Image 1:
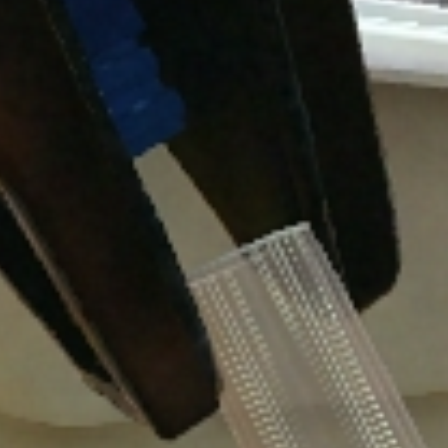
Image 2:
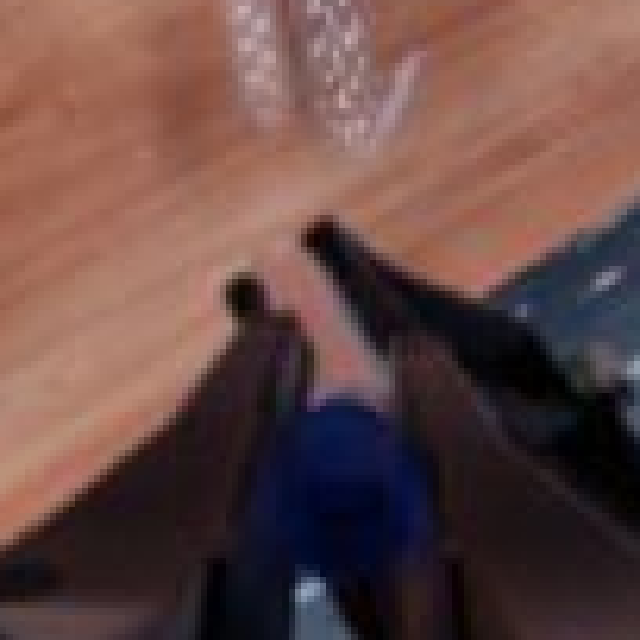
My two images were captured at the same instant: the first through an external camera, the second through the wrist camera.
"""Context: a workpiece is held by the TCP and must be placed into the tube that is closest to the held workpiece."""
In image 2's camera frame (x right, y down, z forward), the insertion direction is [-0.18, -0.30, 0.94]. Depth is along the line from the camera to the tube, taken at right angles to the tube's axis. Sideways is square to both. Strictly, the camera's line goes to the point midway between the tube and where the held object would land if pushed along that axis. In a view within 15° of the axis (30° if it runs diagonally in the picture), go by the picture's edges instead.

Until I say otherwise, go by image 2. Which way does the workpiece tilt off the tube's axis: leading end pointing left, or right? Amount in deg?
Right, 13°

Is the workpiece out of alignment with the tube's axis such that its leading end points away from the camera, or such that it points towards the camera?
Towards

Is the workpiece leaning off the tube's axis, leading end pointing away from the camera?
No

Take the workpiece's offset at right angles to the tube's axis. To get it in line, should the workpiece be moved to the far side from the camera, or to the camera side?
To the far side from the camera, 4.0 mm.

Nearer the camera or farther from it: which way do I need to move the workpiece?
Farther from it.
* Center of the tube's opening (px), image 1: [237, 257]
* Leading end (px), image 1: [137, 155]
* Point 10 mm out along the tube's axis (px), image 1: [179, 138]
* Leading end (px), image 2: [345, 434]
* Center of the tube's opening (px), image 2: [353, 423]
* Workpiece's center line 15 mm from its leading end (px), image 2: [342, 518]
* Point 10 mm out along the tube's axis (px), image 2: [368, 458]
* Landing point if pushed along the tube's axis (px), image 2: [330, 398]
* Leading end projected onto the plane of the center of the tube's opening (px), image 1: [195, 279]

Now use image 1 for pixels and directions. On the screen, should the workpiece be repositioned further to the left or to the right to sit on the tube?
It should be repositioned further to the right.

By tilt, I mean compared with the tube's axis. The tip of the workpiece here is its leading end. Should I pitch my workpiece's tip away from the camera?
No.

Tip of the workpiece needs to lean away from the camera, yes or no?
No
